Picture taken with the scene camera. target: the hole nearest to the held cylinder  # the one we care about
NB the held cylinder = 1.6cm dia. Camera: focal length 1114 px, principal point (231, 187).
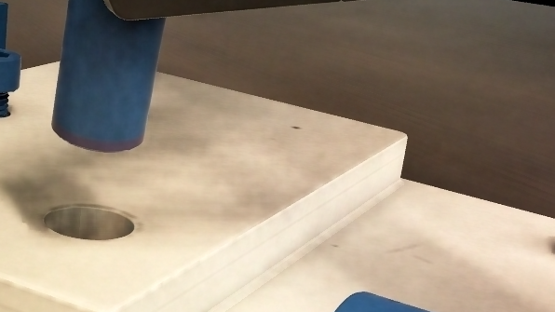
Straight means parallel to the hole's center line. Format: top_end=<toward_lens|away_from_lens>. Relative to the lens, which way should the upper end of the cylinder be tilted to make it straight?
top_end=away_from_lens
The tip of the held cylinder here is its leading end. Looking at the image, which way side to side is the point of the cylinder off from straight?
Left
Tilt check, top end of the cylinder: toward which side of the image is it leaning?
Right
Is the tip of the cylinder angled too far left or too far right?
Too far left
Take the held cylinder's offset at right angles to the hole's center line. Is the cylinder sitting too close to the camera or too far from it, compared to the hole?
Too close
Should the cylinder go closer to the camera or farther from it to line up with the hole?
Farther
